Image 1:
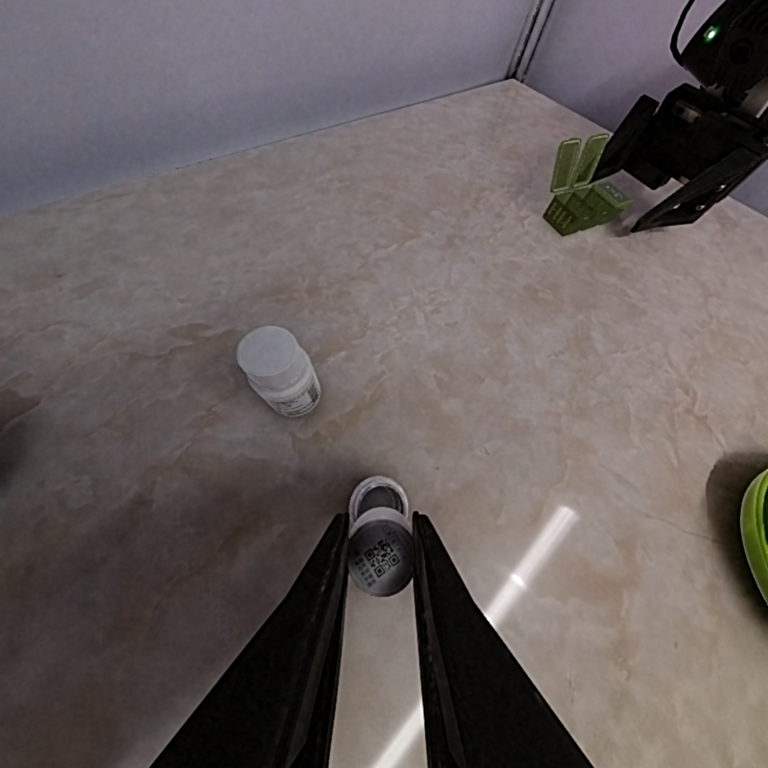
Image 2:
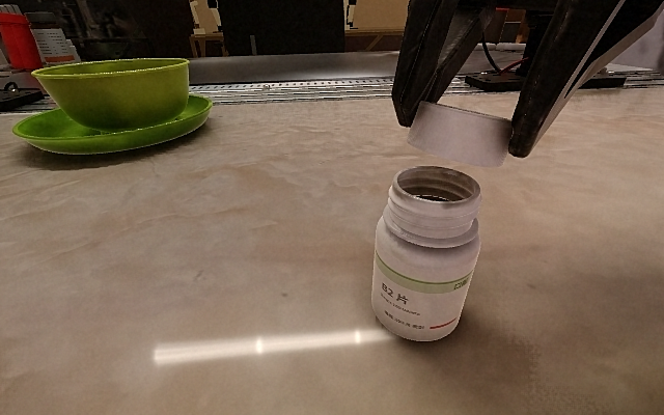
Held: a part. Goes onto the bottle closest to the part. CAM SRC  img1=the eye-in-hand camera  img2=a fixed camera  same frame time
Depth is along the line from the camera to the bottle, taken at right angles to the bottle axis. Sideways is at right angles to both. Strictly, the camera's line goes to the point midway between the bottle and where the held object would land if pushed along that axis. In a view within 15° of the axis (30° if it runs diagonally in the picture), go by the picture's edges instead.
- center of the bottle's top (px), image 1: [382, 510]
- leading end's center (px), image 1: [382, 542]
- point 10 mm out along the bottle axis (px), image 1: [384, 512]
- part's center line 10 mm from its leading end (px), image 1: [382, 555]
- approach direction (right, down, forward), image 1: [-0.09, 0.40, 0.91]
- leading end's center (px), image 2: [452, 152]
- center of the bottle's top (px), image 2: [435, 182]
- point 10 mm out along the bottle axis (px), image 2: [441, 145]
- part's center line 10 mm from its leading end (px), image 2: [465, 115]
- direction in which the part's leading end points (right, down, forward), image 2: [-0.19, 0.90, 0.40]
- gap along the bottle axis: 4.6 mm
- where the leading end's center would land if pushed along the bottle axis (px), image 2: [449, 167]
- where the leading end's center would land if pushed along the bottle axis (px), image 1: [381, 540]

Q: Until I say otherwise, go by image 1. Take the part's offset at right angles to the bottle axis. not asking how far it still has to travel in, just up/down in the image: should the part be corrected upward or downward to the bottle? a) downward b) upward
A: b

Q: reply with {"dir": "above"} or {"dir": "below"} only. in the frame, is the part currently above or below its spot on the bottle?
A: {"dir": "below"}

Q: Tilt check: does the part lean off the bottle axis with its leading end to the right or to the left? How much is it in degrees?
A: 5.6 deg right

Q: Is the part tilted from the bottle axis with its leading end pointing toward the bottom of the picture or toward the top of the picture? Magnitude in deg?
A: 13.4 deg up

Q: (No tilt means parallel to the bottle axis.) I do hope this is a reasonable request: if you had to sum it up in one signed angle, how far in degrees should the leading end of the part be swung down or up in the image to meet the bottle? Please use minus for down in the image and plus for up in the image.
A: -13.4°
